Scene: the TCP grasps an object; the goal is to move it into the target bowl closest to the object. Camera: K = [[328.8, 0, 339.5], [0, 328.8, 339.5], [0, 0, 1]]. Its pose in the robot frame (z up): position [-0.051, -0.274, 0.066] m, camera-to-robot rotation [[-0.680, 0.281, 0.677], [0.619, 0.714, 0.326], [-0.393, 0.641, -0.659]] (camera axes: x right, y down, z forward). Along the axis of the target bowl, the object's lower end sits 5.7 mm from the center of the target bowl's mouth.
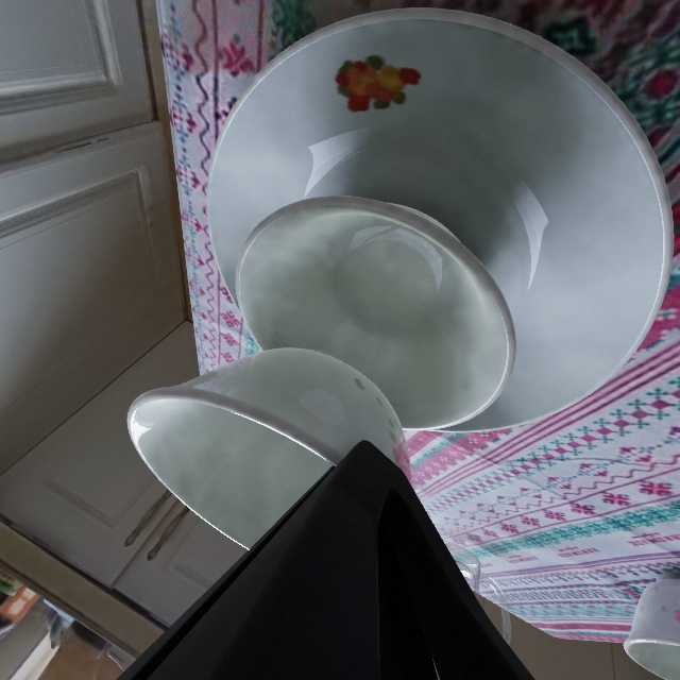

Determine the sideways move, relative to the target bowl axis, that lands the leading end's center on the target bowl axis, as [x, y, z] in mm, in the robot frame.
[-28.8, -17.5, 0.0]

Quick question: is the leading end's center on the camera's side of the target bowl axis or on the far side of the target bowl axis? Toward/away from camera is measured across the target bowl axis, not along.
Far side

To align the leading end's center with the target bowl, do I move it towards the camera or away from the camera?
Towards

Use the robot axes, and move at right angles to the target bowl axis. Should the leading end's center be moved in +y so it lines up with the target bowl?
No

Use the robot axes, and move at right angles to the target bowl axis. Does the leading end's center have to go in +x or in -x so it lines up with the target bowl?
-x

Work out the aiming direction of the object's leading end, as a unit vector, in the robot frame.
[0.07, 0.05, -1.00]

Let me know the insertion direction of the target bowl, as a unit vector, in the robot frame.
[0.00, 0.00, -1.00]

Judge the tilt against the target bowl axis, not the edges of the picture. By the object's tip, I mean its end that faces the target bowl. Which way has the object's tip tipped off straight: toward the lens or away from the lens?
Away from the lens, by 5°.

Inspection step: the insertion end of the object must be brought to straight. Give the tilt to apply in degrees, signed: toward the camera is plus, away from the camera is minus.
5°
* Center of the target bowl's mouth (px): (355, 342)
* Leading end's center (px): (328, 396)
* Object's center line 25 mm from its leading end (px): (303, 441)
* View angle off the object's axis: 53°
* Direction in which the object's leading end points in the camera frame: [0.37, -0.58, 0.72]
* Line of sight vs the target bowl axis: 48°
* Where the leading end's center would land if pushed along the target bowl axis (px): (333, 387)
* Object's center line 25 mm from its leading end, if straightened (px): (302, 443)
